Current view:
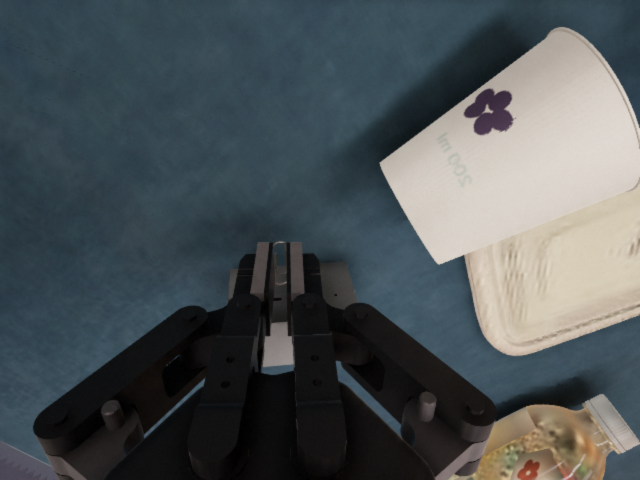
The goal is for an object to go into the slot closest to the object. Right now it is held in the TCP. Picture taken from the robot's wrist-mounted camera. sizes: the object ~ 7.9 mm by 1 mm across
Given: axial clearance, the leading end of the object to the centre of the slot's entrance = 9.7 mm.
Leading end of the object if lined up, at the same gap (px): [271, 284]
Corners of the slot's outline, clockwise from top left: [263, 298], [281, 297], [281, 300], [263, 301]
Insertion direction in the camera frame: [-0.01, 0.83, 0.56]
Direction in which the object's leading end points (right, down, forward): [-0.03, 0.71, 0.71]
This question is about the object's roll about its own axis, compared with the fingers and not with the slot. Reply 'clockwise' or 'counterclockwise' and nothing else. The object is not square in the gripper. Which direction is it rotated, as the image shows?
counterclockwise
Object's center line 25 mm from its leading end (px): [280, 247]
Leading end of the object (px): [282, 284]
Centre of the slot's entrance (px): [272, 299]
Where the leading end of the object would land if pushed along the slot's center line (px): [283, 299]
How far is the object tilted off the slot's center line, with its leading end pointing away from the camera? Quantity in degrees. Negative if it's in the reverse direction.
11
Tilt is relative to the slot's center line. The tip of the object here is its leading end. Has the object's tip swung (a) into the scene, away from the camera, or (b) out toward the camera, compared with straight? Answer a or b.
a
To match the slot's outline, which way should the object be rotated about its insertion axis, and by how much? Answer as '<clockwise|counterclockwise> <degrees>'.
clockwise 11
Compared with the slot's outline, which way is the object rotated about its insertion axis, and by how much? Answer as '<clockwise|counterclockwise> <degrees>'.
counterclockwise 11
